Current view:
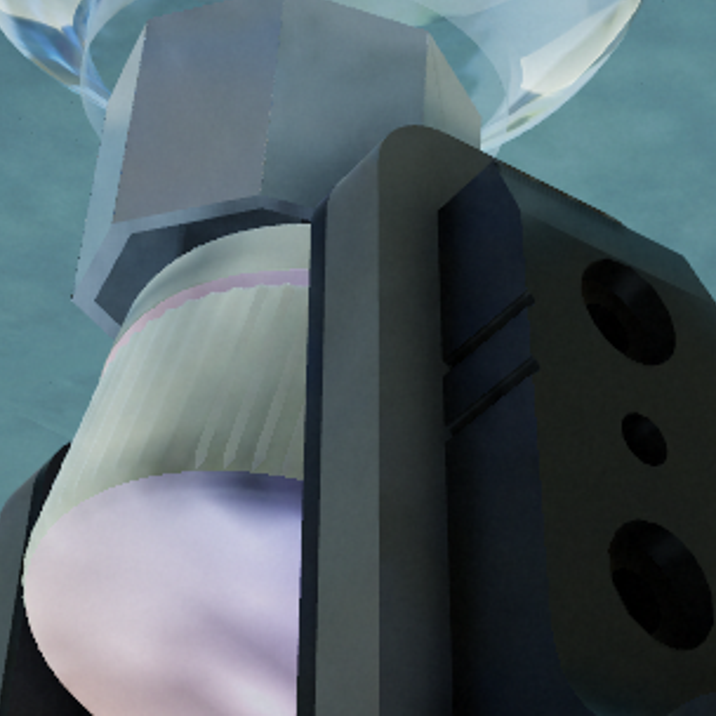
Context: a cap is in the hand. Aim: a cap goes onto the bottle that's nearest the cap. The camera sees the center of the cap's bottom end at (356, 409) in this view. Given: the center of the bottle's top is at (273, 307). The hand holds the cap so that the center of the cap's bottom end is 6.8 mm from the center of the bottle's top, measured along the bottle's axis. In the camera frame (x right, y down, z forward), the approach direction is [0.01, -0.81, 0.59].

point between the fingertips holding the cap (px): (316, 445)
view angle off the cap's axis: 48 deg
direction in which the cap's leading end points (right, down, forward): [0.14, -0.61, 0.78]
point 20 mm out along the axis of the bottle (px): (242, 588)
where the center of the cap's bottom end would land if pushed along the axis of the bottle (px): (363, 320)
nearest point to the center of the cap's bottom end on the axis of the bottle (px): (263, 397)
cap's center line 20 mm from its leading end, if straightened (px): (333, 707)

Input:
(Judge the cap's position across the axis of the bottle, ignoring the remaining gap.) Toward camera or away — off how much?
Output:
0.6 mm away from the camera.

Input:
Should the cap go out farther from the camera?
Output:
No

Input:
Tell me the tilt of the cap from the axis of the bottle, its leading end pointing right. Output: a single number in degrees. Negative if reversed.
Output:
+10

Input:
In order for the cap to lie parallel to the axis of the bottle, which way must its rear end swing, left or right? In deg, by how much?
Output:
right, 10 deg

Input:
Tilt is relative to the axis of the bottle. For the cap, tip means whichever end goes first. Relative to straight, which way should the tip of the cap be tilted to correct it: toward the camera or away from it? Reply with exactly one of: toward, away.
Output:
toward

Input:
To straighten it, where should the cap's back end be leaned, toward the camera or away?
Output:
It should be leaned away from the camera.
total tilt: 18 deg
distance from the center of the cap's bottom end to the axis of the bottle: 0.61 cm
